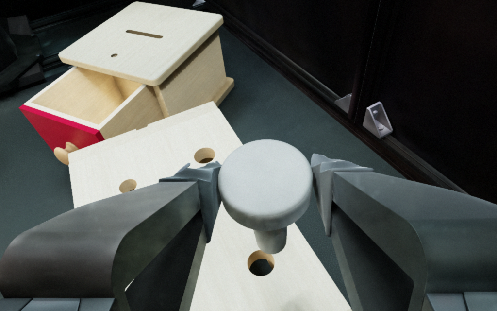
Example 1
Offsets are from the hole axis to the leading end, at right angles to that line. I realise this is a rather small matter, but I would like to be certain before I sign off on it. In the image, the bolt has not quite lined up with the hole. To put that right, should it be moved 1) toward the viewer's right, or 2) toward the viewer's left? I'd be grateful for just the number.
2
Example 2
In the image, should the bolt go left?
Yes
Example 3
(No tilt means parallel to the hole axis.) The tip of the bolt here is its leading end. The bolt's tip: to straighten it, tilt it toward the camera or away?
Toward, by 3°.
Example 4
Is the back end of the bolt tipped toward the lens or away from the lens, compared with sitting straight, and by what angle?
Toward the lens, 3°
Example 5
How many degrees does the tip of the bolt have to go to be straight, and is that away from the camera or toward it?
3°, toward the camera
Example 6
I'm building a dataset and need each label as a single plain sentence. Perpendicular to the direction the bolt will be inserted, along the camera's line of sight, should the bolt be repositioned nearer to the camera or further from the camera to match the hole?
It should be repositioned further from the camera.
